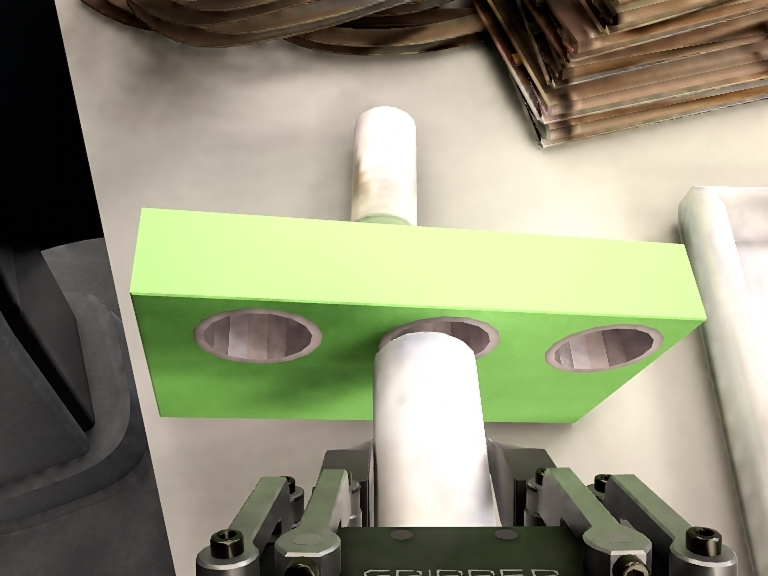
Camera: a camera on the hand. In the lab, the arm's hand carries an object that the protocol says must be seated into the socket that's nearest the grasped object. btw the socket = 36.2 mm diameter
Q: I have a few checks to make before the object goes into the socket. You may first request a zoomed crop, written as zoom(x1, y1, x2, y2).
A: zoom(240, 246, 570, 576)
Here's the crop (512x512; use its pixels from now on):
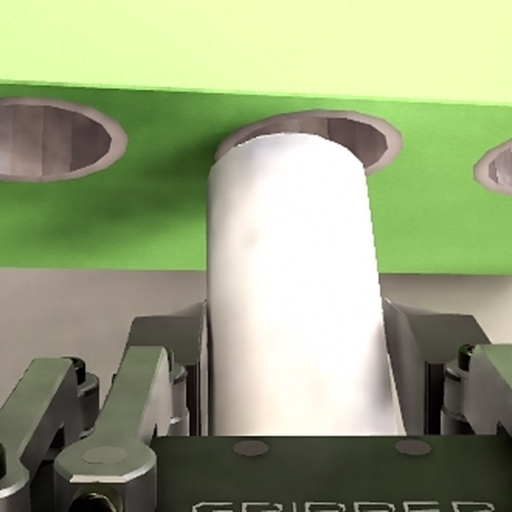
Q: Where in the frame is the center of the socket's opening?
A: (308, 152)
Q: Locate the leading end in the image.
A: (285, 174)
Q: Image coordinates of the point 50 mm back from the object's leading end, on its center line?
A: (299, 384)
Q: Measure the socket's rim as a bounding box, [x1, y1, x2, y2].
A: [229, 116, 387, 183]
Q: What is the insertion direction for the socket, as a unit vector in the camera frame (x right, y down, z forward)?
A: [-0.05, -0.87, 0.49]
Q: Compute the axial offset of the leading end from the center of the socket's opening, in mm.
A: 7.4 mm
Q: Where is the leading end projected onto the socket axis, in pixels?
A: (311, 181)
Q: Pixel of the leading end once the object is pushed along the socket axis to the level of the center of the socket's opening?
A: (282, 145)
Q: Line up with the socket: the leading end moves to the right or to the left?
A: Right
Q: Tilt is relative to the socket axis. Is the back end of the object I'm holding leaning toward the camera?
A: Yes.
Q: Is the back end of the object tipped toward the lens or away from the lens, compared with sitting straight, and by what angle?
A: Toward the lens, 11.4°
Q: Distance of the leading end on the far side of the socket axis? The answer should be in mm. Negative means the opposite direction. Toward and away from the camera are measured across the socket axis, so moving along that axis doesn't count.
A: -5.1
